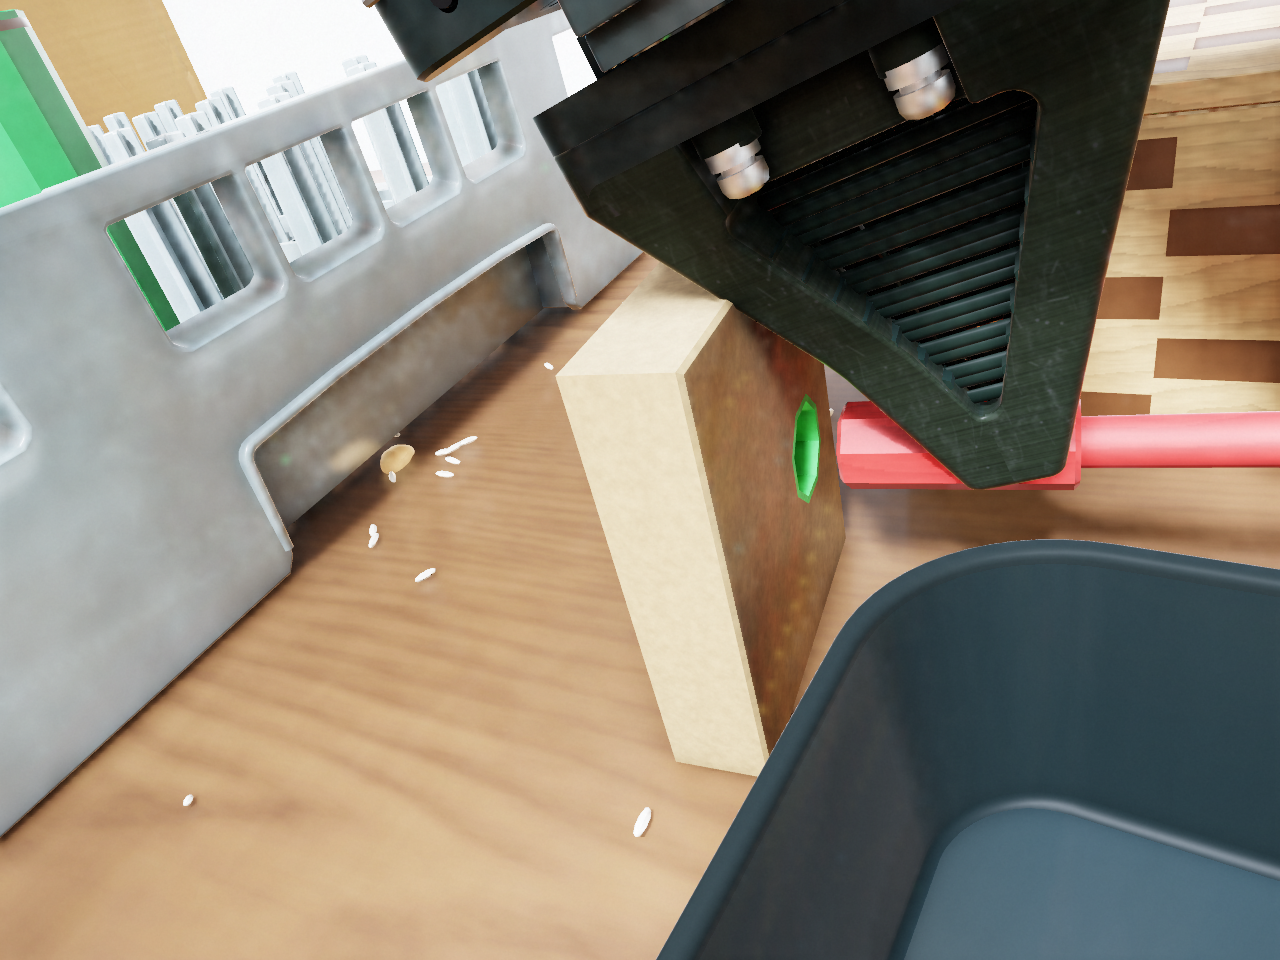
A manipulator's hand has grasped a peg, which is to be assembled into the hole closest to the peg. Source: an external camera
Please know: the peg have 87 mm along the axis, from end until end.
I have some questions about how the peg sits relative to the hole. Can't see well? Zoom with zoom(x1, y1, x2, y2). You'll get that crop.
zoom(640, 160, 1120, 640)
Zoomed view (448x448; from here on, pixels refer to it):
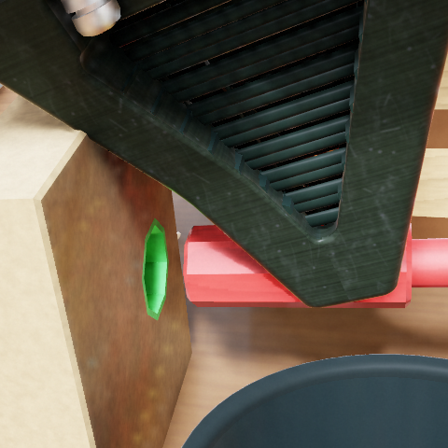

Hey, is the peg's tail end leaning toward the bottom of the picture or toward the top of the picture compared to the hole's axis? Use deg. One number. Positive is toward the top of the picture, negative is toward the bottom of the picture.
1.5

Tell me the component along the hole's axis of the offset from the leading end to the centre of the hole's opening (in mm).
7 mm

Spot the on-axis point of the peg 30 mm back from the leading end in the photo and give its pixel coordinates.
(370, 264)

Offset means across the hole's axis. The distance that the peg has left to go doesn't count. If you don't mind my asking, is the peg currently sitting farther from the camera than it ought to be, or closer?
closer

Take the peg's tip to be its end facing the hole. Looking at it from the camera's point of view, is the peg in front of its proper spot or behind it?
front

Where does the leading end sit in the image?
(191, 266)

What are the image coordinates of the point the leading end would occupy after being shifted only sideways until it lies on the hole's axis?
(194, 270)

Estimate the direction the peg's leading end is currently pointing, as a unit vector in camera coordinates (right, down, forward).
[-0.90, 0.00, 0.43]

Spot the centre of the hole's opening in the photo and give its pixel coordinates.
(156, 269)

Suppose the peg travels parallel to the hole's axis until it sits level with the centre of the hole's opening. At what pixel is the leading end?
(152, 266)
